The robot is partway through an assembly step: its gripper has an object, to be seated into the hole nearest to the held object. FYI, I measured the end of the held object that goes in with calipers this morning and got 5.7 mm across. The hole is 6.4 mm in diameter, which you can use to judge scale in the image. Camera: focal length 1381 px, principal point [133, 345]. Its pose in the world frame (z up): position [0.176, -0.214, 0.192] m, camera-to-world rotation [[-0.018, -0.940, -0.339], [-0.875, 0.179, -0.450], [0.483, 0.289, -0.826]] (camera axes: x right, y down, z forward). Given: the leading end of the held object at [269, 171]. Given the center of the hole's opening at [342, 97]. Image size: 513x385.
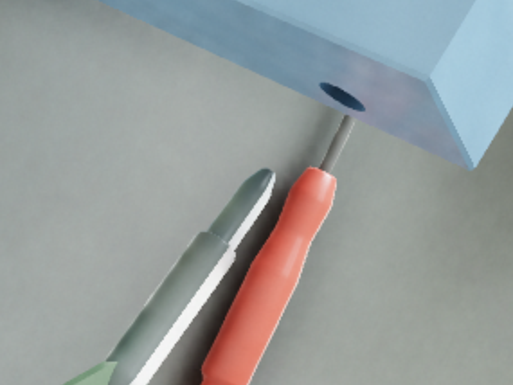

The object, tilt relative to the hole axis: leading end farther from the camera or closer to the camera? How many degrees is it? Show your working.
If it were straight, the object would be seen about 81° from end-on
It's seen about 63° from end-on
Its rear end leans 81 - 63 = 18° closer to the camera, so its leading end points farther from the camera
Final answer: Farther, 18°

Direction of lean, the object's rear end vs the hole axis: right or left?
Left

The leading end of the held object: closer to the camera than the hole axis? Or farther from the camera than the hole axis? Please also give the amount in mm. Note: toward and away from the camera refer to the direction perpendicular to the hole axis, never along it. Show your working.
Leading end at [269, 171], hole at [342, 97]
Gap along the axis ≈ 11.3 mm
Pushed straight in, it lands at [316, 95]
Its miss has a component of 12.2 px farther from the camera
Scale that way ≈ 1.87 px/mm
Offset = 12.2 / 1.87 = 6.5 mm
Final answer: Farther, 6.5 mm

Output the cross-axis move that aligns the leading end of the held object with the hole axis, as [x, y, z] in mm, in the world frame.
[0.9, 1.2, 7.0]

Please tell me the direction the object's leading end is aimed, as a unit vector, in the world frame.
[0.60, -0.77, -0.21]

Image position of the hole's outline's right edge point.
[365, 110]

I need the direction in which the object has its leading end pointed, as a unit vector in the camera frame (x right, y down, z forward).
[0.56, -0.77, 0.31]

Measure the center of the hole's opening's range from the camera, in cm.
17.3 cm

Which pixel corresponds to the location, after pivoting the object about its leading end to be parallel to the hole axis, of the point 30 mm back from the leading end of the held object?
[146, 374]
